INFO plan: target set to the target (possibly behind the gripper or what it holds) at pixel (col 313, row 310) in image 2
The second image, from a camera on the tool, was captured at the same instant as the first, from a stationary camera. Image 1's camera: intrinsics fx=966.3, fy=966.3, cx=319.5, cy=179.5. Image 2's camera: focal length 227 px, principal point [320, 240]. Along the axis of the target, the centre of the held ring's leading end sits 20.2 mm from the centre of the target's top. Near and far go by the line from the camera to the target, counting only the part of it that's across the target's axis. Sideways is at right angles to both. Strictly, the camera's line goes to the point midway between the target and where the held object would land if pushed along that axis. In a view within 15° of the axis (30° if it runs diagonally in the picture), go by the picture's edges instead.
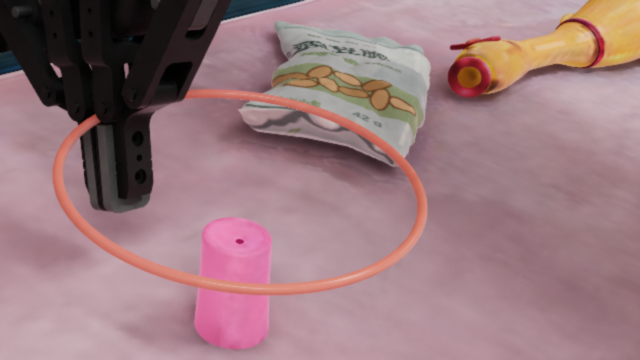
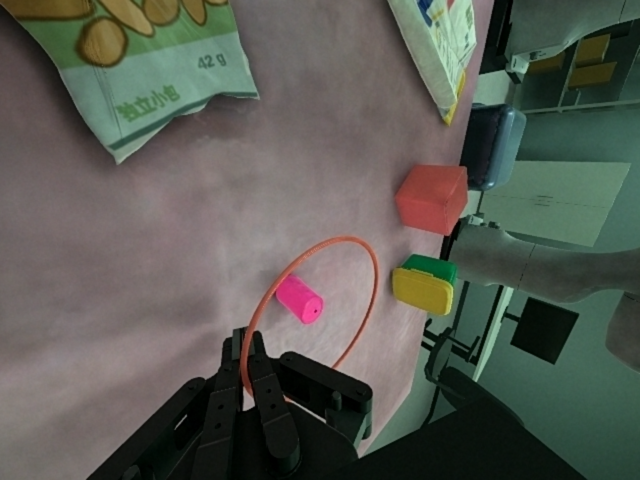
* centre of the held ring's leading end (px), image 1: [244, 181]
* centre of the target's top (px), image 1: [237, 235]
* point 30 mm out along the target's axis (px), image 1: [247, 169]
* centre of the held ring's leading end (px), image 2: [323, 319]
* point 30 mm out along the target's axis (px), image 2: [336, 328]
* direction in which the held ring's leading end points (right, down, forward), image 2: [-0.68, -0.31, 0.67]
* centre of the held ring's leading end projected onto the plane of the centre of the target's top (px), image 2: [308, 307]
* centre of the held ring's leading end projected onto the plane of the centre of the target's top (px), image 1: [237, 224]
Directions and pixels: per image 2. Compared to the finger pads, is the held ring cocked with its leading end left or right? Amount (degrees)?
Unclear from this view: somewhere between 63° left and 11° left. I'd look again from closer, or from another side.
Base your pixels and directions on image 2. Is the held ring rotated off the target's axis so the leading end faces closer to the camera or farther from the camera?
closer
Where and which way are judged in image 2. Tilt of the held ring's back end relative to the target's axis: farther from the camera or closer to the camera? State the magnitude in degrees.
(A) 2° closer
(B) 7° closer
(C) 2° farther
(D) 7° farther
C
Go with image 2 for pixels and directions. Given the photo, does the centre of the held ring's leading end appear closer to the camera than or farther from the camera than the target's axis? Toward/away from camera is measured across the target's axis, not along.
closer
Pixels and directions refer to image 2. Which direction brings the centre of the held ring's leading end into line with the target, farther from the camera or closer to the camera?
farther
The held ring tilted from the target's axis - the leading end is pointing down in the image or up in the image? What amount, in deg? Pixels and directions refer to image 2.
1° up
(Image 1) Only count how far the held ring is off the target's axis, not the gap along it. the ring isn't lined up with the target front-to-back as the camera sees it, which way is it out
back, away from the camera
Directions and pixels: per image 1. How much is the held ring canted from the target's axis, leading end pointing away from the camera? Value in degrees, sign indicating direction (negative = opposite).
+3
